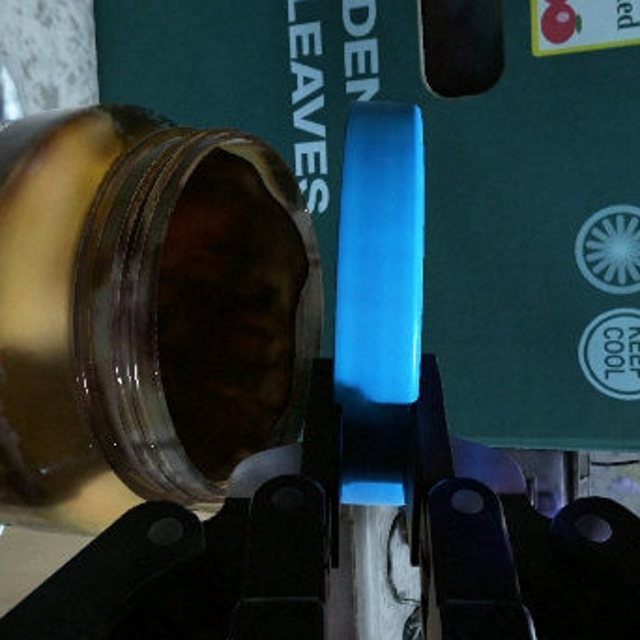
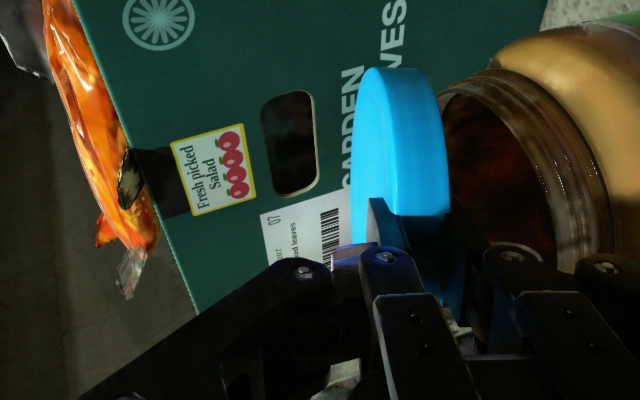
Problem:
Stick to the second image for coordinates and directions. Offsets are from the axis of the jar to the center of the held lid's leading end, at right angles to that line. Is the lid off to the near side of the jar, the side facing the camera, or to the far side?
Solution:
far
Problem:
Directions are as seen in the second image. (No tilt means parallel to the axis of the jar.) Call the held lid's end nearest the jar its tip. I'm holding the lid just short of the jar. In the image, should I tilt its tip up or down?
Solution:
Up
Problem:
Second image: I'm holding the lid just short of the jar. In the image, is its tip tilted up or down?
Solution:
Down
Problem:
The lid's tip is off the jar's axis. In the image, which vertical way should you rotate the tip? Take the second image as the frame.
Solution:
Up
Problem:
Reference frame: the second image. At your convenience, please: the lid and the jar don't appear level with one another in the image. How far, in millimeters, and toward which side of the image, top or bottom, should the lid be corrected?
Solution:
Toward the bottom, 8.0 mm
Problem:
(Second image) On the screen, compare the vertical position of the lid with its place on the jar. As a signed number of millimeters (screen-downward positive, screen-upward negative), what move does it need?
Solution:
+8.0 mm
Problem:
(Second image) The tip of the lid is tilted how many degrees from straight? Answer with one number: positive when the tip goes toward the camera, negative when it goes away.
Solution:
+7°
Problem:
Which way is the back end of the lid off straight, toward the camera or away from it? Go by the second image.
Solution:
Away from the camera, by 7°.
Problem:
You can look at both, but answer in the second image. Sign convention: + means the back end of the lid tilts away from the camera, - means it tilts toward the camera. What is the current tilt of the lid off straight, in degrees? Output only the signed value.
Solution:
+7
